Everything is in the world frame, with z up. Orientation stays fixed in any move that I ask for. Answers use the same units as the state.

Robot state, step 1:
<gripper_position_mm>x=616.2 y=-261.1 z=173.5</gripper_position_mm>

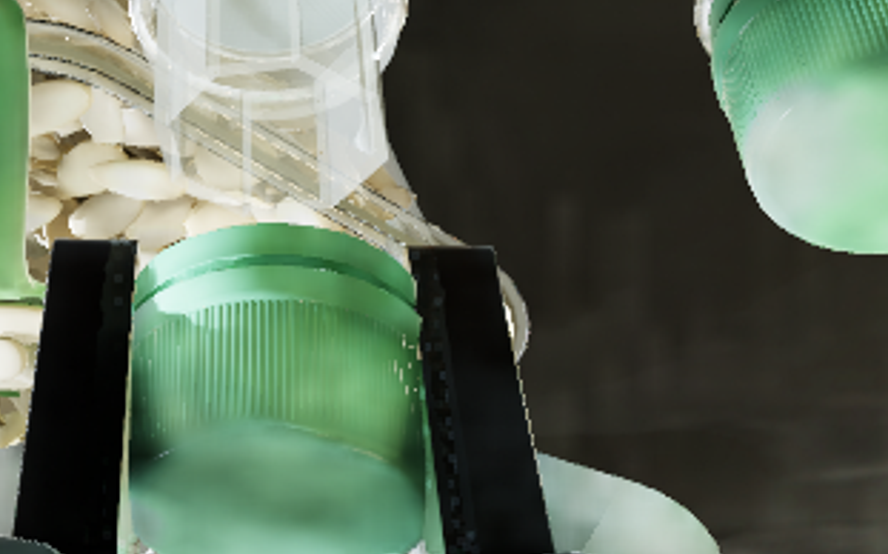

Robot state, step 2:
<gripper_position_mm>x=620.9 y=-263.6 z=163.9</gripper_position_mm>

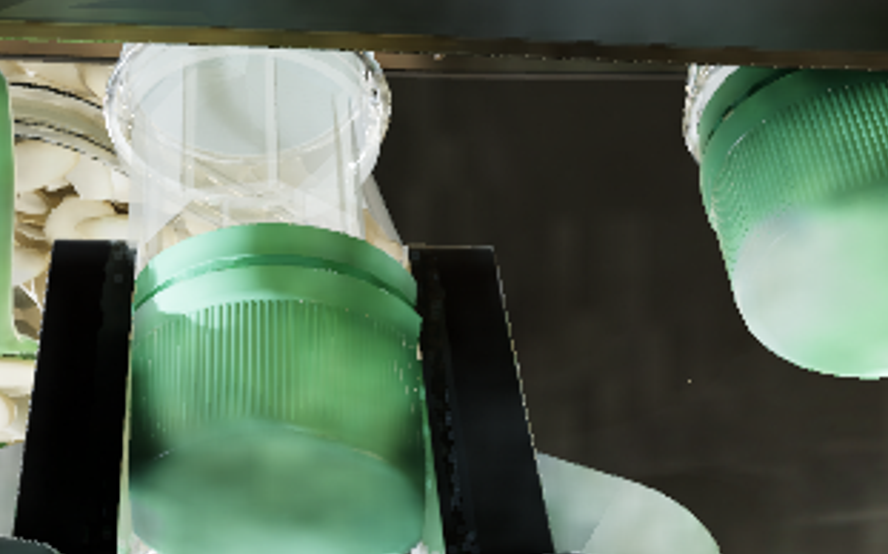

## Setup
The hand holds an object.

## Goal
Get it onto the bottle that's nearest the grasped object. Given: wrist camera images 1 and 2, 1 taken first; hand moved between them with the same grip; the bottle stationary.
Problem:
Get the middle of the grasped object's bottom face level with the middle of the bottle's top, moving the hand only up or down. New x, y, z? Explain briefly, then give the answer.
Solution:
Now at x=620.9 y=-263.6 z=163.9
Move by x=0.0 y=0.0 z=-3.2
x: 620.9 + 0.0 = 620.9
y: -263.6 + 0.0 = -263.6
z: 163.9 - 3.2 = 160.7
Answer: x=620.9 y=-263.6 z=160.7
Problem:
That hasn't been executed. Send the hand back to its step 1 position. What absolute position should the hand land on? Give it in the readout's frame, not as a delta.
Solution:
x=616.2 y=-261.1 z=173.5
